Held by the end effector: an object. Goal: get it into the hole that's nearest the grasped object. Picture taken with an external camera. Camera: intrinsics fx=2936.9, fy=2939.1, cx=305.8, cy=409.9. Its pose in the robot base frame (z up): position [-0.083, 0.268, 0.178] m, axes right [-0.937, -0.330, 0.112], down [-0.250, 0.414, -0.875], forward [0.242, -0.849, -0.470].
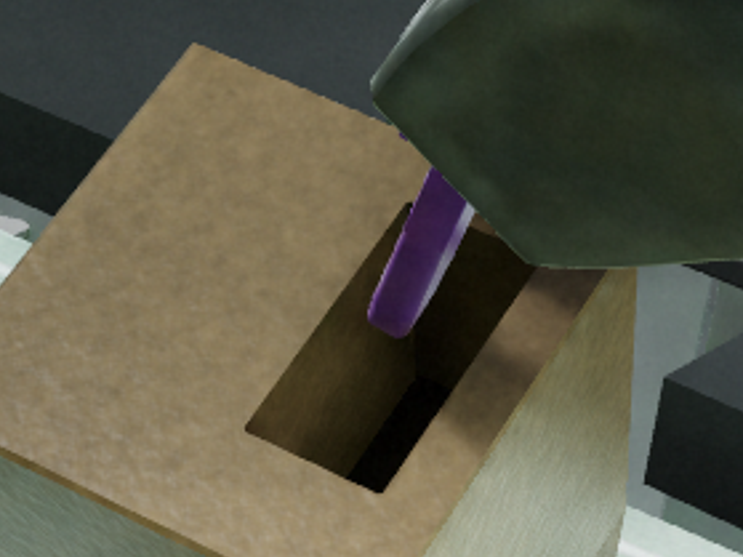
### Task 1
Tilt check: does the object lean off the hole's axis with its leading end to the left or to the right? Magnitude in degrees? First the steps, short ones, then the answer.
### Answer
Leading end at (439, 244)
10 mm back along its center line: (468, 182)
If it were straight, that would be at (436, 175)
The difference has a component of 32.2 px to the right
At about 11.5 px/mm, that's 32.2 / 11.5 = 2.8 mm
Its back end leans asin(2.8 / 10) = 16° that way, so its leading end points to the left
=> left, 16°

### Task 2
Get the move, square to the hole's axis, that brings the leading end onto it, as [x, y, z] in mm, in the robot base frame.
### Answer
[1.1, 8.0, -4.5]

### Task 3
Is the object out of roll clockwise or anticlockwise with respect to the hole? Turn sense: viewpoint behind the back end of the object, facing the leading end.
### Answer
anticlockwise

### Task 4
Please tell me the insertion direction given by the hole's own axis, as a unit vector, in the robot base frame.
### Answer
[0.00, -0.49, -0.87]

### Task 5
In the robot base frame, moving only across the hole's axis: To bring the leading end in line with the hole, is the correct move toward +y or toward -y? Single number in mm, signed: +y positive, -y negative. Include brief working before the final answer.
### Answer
Move to the right ≈ -4.4 mm, along [-0.93, -0.32, 0.18]
Move away from the viewer ≈ -8.2 mm, along [0.36, -0.81, 0.46]
y: -4.4 × -0.32 + -8.2 × -0.81 = 8.0 mm
=> +8.0

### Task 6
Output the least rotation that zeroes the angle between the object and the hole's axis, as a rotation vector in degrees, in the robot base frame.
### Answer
[-2, 14, -8]

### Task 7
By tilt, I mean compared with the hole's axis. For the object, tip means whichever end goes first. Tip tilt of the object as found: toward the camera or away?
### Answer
As found, the tip is tilted 4° away from the camera.

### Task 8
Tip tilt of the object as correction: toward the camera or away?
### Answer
As correction, the tip should be tilted 4° toward the camera.

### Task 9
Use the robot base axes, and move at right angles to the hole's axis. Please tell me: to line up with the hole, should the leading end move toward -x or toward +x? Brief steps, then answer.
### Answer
Move to the right ≈ -4.4 mm, along [-0.93, -0.32, 0.18]
Move away from the viewer ≈ -8.2 mm, along [0.36, -0.81, 0.46]
x: -4.4 × -0.93 + -8.2 × 0.36 = 1.1 mm
=> +x

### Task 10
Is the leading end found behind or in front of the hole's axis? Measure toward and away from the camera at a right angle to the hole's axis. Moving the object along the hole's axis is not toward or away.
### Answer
behind

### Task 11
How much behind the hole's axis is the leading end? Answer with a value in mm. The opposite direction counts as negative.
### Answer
+8.2

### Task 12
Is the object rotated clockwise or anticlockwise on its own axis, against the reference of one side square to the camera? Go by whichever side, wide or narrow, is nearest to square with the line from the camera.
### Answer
clockwise
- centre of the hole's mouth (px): (395, 342)
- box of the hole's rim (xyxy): [242, 199, 543, 495]
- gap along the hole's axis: 3.3 mm
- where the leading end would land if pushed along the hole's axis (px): (440, 266)
